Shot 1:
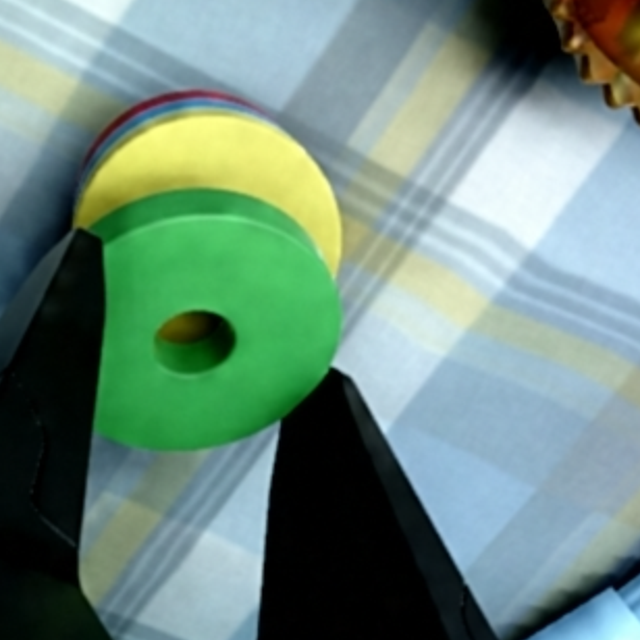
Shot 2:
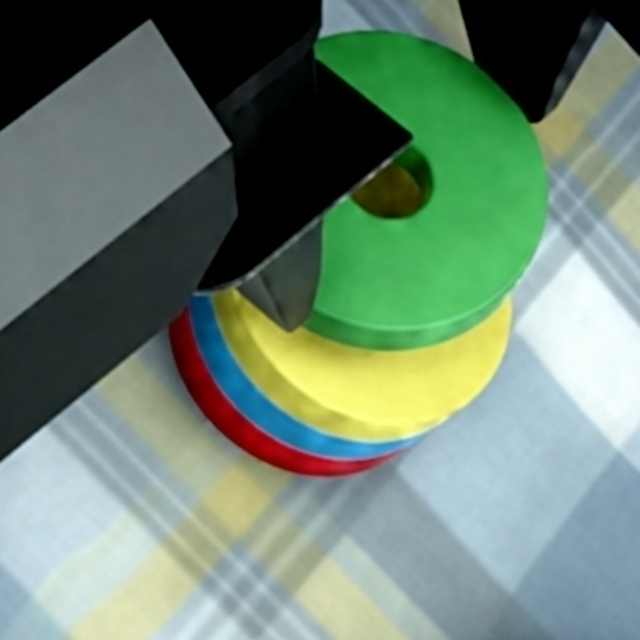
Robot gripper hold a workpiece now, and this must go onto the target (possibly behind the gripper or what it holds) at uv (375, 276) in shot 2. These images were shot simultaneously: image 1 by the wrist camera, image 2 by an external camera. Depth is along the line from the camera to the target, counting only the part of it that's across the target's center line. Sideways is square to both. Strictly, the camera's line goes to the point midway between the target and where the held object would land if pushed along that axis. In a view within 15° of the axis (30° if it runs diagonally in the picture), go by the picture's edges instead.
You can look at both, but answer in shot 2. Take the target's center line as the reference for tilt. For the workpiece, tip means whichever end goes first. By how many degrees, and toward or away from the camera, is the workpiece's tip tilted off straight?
11 degrees, away from the camera.
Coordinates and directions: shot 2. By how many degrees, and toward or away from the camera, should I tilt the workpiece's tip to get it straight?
11 degrees, toward the camera.
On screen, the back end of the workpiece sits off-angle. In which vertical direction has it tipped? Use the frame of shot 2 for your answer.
Up
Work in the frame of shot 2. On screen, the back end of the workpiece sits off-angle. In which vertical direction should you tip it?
Down
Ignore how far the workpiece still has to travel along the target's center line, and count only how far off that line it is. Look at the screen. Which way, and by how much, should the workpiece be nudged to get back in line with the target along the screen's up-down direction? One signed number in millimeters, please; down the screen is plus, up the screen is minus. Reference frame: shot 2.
+7.2 mm
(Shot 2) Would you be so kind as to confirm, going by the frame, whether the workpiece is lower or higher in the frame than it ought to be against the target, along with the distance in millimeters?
Higher, 7.2 mm
